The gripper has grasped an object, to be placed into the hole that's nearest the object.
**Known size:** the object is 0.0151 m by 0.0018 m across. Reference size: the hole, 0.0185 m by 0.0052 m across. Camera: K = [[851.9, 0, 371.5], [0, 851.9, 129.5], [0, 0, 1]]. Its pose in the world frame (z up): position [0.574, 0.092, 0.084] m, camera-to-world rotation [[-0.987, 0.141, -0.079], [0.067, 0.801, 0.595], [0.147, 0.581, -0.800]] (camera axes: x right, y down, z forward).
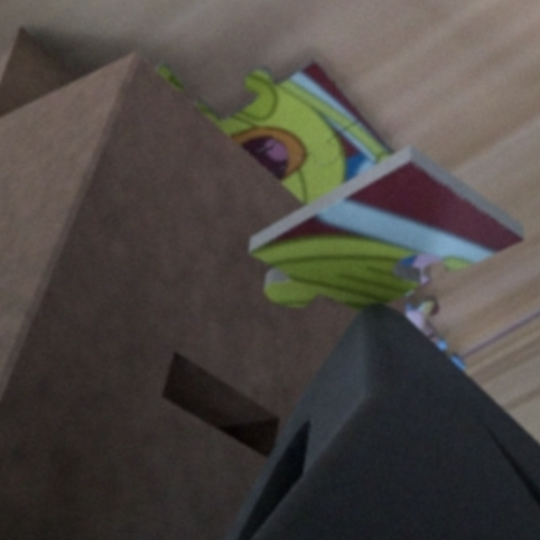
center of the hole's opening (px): x=225, y=408
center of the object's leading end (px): x=275, y=294
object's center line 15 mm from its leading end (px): x=383, y=238
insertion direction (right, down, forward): [-0.83, 0.29, 0.48]
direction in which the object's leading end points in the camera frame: [-0.72, 0.44, 0.54]
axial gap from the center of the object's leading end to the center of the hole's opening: 15 mm
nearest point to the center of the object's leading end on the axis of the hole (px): x=329, y=388
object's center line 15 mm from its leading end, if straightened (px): x=401, y=261
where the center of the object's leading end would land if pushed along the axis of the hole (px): x=172, y=321

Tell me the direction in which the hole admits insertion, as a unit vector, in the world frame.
[0.82, 0.46, -0.33]

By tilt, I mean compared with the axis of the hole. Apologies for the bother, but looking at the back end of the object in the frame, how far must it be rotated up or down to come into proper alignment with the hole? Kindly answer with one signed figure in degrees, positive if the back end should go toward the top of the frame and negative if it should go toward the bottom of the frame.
-8.7°

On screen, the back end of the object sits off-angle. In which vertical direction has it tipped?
Up

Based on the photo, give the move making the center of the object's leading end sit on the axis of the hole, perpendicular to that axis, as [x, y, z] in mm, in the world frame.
[-4.0, 10.3, 4.6]

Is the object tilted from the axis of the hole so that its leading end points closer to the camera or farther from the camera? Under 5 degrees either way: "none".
farther

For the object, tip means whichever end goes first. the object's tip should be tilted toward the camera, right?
yes

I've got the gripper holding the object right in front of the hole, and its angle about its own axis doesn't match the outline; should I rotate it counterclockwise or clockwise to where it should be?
Rotate it 2.7° clockwise.

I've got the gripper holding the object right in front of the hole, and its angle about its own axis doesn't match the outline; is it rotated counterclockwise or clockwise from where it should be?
It's rotated 2.7° counterclockwise from where it should be.

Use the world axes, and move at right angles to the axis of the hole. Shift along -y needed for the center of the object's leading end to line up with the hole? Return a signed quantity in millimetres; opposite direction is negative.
-10

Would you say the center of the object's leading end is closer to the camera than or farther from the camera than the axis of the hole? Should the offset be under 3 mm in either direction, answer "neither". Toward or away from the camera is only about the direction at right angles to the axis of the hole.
closer

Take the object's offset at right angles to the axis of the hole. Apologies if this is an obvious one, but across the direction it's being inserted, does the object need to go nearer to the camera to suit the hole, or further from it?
further

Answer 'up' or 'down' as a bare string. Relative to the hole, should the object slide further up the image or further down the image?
down

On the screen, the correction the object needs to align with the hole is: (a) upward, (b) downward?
(b) downward
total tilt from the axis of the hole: 11.1 degrees
